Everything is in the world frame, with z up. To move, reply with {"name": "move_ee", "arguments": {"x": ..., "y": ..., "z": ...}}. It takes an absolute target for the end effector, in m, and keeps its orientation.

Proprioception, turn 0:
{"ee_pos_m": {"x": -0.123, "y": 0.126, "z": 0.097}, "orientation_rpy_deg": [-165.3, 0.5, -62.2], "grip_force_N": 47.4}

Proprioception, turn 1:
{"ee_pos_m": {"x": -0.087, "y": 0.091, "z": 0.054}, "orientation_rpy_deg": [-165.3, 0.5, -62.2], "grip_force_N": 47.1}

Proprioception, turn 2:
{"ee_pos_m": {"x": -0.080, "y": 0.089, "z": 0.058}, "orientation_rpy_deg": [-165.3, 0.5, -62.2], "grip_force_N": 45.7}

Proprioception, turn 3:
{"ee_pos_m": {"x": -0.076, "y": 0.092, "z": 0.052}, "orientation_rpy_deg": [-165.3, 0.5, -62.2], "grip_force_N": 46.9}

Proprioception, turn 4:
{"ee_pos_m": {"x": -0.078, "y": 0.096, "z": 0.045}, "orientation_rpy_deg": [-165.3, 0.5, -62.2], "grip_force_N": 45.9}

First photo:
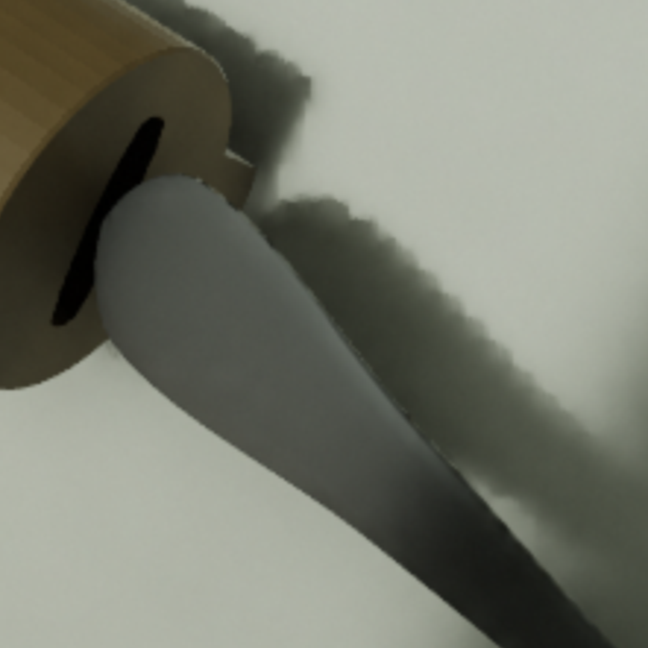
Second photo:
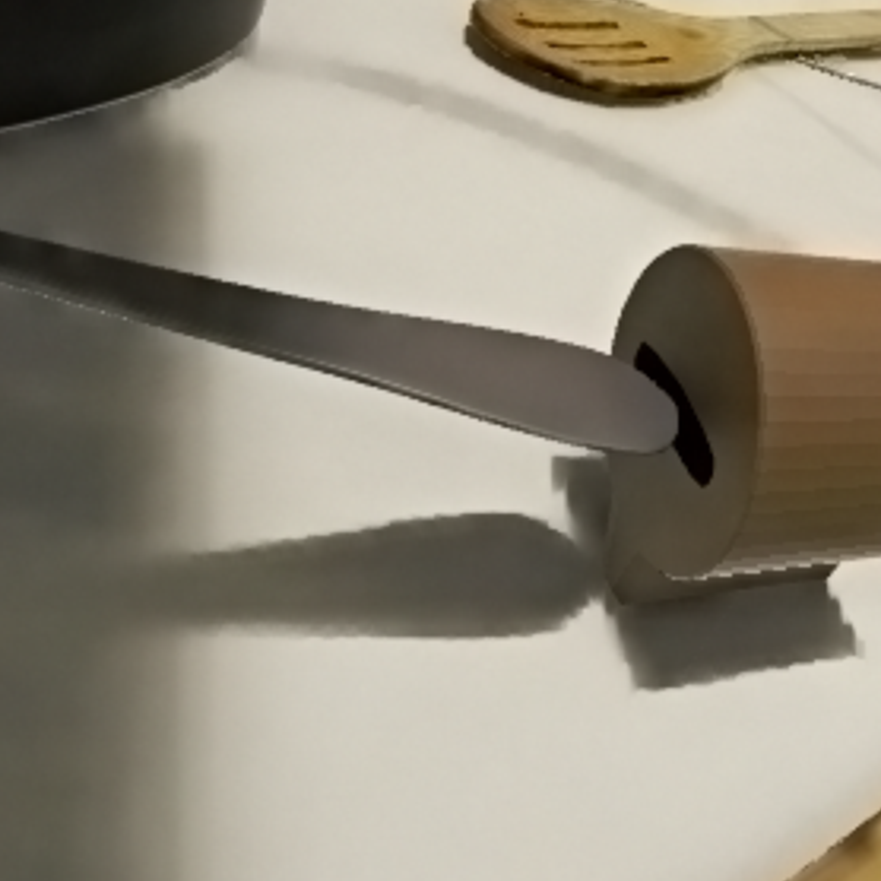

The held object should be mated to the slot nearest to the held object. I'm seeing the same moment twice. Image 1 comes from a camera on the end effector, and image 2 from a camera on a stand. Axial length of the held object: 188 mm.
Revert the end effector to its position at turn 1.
{"name": "move_ee", "arguments": {"x": -0.087, "y": 0.091, "z": 0.054}}
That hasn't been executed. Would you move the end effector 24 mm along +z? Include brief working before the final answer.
Now at {"x": -0.078, "y": 0.096, "z": 0.045}
Move by {"x": 0.000, "y": 0.000, "z": 0.024}
x: -0.078 + 0.000 = -0.078
y: 0.096 + 0.000 = 0.096
z: 0.045 + 0.024 = 0.069
Answer: {"name": "move_ee", "arguments": {"x": -0.078, "y": 0.096, "z": 0.069}}
